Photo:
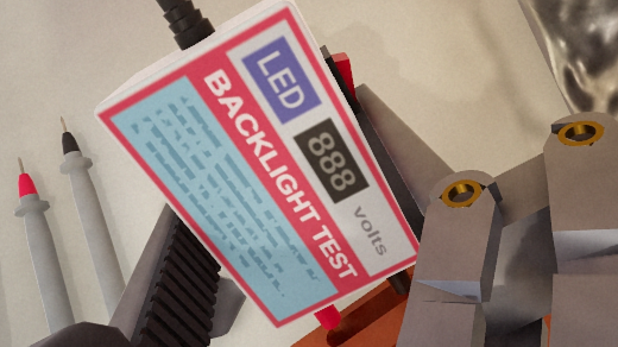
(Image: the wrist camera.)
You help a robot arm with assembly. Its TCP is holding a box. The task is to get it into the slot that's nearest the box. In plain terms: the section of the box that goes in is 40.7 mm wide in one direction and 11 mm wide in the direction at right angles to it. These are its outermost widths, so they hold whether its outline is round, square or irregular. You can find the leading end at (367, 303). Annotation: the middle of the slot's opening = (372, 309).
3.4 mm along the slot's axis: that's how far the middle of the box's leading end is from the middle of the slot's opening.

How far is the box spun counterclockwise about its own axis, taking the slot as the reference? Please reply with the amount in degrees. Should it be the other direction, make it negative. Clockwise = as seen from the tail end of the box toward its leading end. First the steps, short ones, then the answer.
Across its leading end, its midline runs from (322, 324) to (412, 281)
Matched to the slot, that would run from (323, 330) to (410, 275)
So it's rolled about 9° clockwise
Final answer: -9

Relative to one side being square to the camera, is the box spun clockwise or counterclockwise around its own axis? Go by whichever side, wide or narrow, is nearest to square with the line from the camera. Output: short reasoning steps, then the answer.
Across its leading end, its midline runs from (322, 324) to (412, 281)
Square to the camera, that would run from (325, 334) to (407, 272)
So it's rolled about 15° clockwise
Final answer: clockwise

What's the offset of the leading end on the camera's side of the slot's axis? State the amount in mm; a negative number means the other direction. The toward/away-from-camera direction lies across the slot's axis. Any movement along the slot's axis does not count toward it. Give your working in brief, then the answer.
Leading end at (367, 303), slot at (372, 309)
Gap along the axis ≈ 3.4 mm
Pushed straight in, it lands at (371, 309)
Its miss has a component of 0.6 px away from the camera
Scale that way ≈ 1.73 px/mm
Offset = 0.6 / 1.73 = 0.3 mm
Final answer: -0.3

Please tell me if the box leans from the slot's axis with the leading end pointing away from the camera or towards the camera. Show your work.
If it were straight, the box would be seen about 54° from end-on
It's seen about 45° from end-on
Its tail end leans 54 - 45 = 9° towards the camera, so its leading end points away from the camera
Final answer: away

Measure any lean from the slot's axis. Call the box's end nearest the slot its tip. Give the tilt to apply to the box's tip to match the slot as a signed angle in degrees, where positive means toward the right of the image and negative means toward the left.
+2°

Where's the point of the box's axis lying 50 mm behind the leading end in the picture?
(301, 205)

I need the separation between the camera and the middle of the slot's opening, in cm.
17.0 cm

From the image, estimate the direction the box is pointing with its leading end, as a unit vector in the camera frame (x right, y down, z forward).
[0.46, 0.79, 0.39]
